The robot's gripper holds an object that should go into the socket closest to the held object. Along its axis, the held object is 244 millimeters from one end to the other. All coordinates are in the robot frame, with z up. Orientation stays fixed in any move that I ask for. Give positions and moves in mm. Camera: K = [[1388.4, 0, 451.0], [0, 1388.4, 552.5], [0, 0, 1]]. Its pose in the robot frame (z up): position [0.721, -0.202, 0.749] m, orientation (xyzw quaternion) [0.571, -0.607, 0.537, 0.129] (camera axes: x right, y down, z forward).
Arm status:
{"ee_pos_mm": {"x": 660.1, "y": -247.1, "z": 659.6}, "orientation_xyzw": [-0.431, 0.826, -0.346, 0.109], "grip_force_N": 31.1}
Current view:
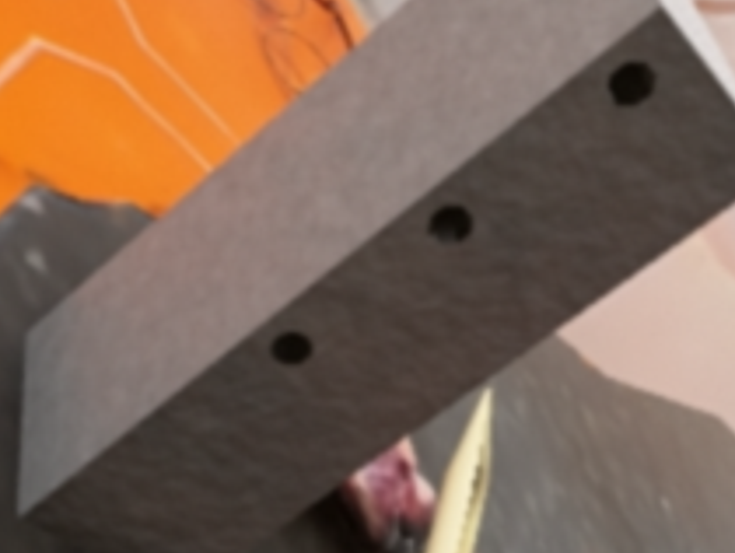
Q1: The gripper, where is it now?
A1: {"x": 660.1, "y": -247.1, "z": 659.6}
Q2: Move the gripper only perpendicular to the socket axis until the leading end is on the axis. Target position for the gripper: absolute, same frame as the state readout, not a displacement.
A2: {"x": 660.6, "y": -245.1, "z": 661.6}
